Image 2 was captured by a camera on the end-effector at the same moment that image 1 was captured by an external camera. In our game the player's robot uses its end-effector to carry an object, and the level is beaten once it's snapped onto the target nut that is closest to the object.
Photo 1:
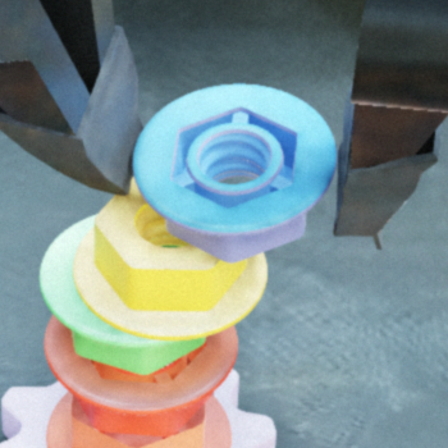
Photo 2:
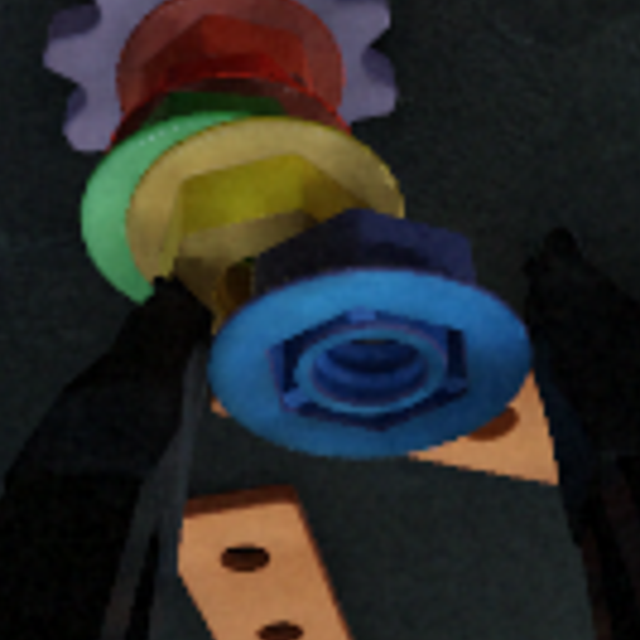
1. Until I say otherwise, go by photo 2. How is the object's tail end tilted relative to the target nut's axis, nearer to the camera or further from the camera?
further
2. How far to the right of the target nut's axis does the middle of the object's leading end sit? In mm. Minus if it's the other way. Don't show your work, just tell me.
11.1
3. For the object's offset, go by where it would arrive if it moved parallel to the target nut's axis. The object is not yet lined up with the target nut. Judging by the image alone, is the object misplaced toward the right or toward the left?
Toward the right
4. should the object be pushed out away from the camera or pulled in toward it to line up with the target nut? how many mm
pushed out away from the camera, 2.9 mm
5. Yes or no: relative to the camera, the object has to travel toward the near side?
No
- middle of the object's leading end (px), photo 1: [238, 204]
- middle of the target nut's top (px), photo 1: [171, 220]
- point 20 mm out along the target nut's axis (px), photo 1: [173, 133]
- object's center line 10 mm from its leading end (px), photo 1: [235, 165]
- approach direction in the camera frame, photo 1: [-0.03, 0.75, 0.66]
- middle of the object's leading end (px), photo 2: [366, 286]
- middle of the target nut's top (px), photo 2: [269, 294]
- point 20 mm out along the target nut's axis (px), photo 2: [277, 426]
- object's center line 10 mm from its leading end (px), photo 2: [369, 357]
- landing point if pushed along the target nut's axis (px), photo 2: [363, 266]
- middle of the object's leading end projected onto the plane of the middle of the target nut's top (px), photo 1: [237, 218]
